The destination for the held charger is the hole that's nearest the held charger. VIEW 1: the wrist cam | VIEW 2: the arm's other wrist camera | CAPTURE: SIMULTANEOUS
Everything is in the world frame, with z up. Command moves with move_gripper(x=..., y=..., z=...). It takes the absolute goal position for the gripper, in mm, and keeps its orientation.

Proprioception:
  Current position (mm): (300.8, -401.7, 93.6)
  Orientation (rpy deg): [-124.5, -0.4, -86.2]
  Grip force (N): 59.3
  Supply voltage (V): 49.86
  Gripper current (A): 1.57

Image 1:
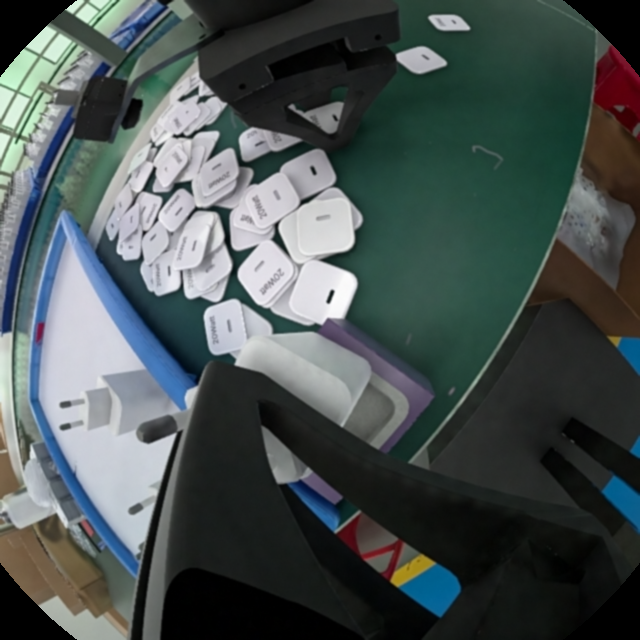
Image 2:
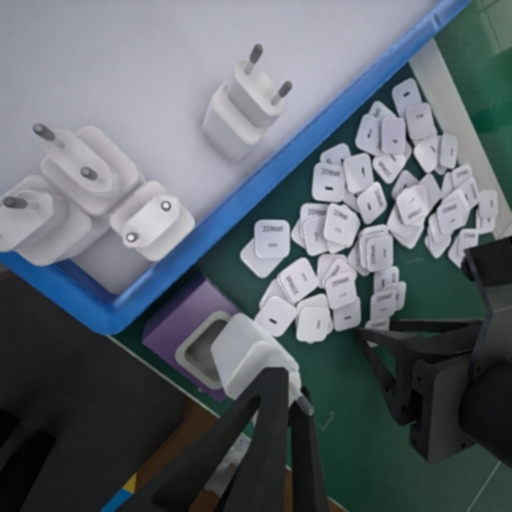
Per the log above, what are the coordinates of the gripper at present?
(300.8, -401.7, 93.6)
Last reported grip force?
59.3 N
